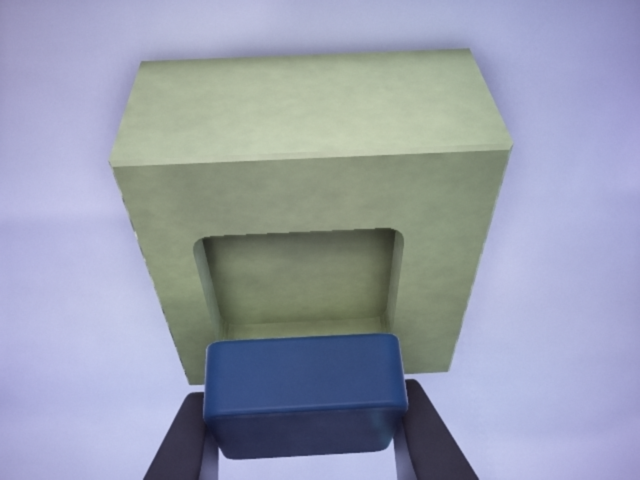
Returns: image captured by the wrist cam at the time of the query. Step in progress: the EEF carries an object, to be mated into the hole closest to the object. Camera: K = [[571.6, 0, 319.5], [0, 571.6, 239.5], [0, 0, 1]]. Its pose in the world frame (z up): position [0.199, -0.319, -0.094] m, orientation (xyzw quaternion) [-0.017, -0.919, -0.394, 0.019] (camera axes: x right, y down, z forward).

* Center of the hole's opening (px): (302, 298)
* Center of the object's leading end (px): (303, 369)
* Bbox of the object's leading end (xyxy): [203, 330, 401, 400]
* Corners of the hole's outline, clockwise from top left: (189, 237), (406, 227), (390, 347), (220, 355)
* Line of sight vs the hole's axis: 52 deg
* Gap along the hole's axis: 7 mm
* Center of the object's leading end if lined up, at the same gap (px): (303, 331)
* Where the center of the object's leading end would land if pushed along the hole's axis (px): (302, 337)
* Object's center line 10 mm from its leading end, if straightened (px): (305, 420)
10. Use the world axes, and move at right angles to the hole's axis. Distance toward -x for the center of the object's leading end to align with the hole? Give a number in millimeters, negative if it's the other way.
0
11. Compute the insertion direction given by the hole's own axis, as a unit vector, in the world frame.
[0.00, 0.00, -1.00]
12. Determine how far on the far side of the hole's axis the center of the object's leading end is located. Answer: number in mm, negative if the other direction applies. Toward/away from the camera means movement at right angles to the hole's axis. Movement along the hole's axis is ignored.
12
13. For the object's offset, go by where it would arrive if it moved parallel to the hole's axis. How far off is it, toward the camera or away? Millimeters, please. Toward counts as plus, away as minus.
-12 mm
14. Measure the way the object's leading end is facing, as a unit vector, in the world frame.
[0.01, -0.19, -0.98]
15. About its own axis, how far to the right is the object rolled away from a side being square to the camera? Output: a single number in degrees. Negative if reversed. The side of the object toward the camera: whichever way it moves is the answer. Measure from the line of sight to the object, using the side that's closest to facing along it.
1
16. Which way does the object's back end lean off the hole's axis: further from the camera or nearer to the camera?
Further
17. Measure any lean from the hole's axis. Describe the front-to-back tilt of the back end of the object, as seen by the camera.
Leaning away from the camera
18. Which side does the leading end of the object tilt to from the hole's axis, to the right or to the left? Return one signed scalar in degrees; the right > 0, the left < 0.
-1
